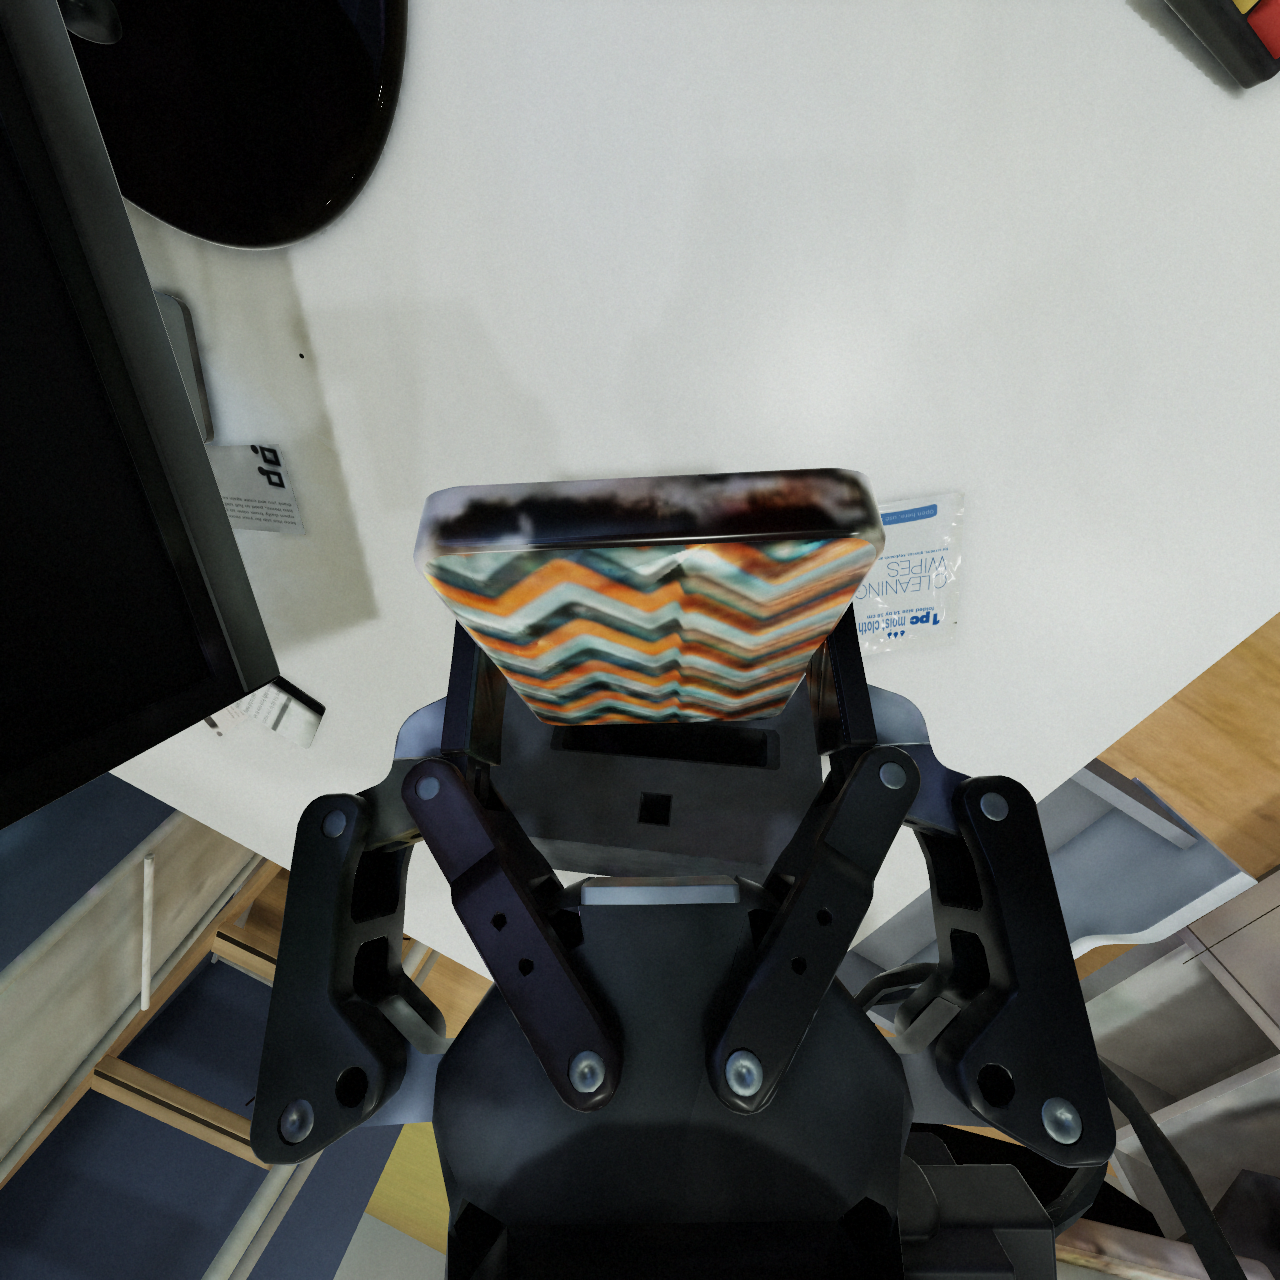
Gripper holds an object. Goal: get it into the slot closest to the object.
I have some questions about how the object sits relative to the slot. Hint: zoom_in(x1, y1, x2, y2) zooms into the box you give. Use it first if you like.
zoom_in(210, 240, 900, 930)
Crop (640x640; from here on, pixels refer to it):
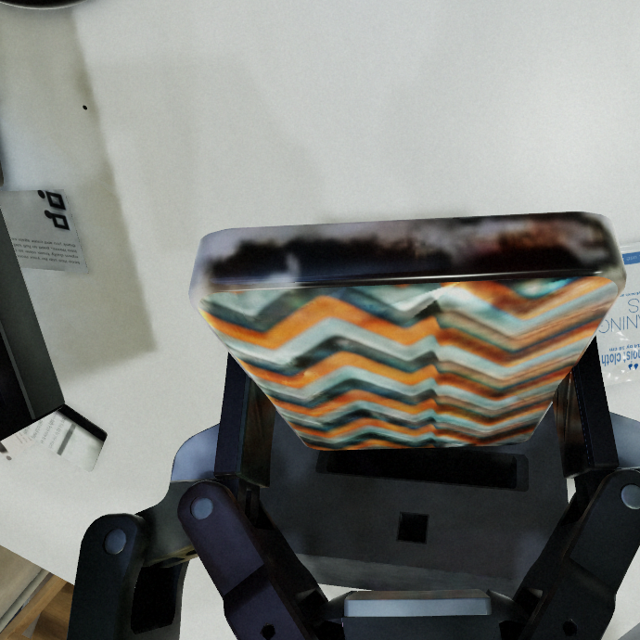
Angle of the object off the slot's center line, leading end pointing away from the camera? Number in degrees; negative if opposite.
12
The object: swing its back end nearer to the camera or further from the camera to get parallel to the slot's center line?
further
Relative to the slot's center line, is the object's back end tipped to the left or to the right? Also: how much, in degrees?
right, 1 degree
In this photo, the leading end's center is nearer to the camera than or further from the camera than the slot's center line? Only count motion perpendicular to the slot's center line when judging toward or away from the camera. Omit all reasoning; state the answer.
nearer
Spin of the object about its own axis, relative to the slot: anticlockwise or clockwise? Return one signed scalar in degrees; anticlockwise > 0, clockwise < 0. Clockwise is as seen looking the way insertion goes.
7
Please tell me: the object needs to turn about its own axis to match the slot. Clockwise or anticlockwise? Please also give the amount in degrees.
clockwise, 7 degrees
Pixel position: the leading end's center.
(416, 430)
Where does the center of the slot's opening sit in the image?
(420, 463)
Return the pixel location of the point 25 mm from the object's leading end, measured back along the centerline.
(414, 406)
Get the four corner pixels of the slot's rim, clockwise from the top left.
(332, 441), (516, 455), (517, 489), (325, 471)
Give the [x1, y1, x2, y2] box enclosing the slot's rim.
[325, 441, 517, 489]
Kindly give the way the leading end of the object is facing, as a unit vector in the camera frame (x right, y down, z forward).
[0.06, 0.42, 0.90]
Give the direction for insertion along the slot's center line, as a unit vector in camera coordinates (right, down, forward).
[0.08, 0.60, 0.79]
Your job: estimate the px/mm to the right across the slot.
2.3
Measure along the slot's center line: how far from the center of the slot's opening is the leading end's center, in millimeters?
32.7 mm
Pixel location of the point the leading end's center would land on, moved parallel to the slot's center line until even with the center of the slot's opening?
(420, 469)
